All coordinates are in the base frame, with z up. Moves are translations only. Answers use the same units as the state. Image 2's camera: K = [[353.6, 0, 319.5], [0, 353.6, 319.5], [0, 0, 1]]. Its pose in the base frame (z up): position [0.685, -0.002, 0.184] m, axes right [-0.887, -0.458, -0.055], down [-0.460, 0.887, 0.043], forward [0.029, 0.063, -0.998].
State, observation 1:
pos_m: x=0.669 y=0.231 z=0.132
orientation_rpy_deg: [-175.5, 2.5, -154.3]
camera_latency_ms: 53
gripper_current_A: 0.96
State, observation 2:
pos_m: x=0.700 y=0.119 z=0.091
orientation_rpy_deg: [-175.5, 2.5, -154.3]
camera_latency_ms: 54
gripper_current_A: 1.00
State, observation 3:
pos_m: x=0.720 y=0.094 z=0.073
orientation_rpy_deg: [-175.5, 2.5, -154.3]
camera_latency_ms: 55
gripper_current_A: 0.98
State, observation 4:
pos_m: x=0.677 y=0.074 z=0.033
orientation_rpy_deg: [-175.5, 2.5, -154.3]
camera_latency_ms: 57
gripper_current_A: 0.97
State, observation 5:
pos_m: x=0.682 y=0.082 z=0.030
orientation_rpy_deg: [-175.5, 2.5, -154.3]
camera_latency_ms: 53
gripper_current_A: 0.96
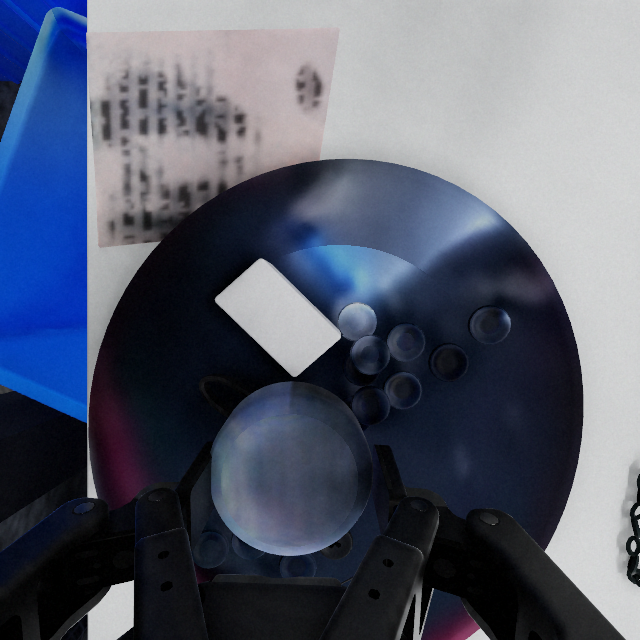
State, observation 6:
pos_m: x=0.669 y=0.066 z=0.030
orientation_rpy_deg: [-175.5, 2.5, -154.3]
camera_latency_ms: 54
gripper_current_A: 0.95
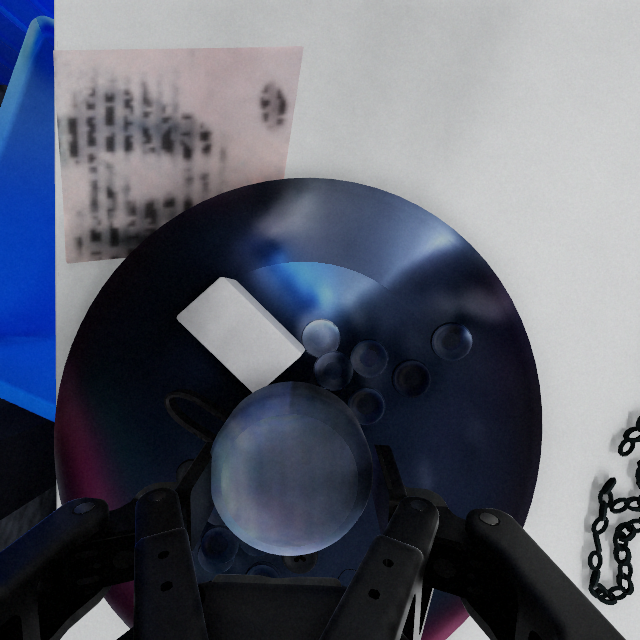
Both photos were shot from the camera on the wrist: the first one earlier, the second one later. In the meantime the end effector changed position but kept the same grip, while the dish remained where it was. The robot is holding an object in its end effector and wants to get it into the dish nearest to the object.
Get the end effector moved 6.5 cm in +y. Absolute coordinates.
x=0.669 y=0.131 z=0.030
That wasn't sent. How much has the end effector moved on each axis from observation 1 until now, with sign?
x=0.000 y=-0.165 z=-0.102
